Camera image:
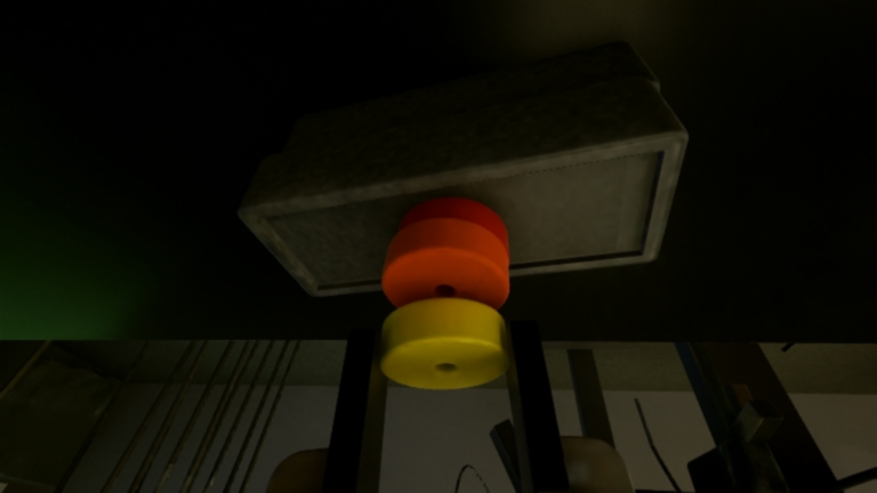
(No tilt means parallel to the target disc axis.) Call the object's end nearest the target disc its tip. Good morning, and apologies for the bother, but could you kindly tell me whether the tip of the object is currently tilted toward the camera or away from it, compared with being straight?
Toward

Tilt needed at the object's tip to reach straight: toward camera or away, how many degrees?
Away, 2°

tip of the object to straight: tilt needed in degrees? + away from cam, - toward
+2°

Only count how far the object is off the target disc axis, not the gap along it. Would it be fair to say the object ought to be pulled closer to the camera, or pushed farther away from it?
pulled

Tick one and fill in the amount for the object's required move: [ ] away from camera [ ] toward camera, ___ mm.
Toward camera, 11 mm

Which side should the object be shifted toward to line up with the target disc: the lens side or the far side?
the lens side

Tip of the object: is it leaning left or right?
Left.

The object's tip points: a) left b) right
a
